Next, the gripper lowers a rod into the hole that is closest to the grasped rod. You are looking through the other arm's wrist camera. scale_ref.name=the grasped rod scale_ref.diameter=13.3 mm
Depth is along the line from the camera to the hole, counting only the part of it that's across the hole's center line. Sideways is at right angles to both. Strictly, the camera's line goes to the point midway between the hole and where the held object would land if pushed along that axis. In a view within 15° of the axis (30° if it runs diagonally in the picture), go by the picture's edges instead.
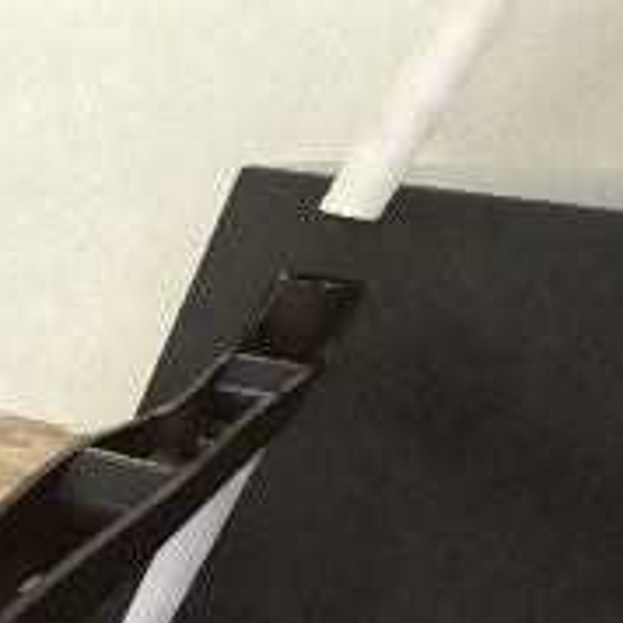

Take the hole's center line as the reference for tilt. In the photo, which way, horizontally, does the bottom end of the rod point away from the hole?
Left
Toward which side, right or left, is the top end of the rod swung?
right
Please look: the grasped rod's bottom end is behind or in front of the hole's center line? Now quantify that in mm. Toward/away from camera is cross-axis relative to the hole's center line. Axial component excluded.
Unclear from this view: probably between 12.0 mm in front and 17.0 mm behind. A closer look or another angle would help.
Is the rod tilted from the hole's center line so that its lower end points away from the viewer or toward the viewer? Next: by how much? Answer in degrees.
1° away
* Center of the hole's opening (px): (323, 280)
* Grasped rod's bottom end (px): (347, 213)
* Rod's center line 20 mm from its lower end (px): (404, 122)
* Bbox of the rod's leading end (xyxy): [318, 207, 377, 219]
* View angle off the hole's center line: 84°
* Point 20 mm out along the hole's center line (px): (367, 195)
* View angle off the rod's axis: 85°
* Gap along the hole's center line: 15.5 mm
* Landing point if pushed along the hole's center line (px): (314, 277)
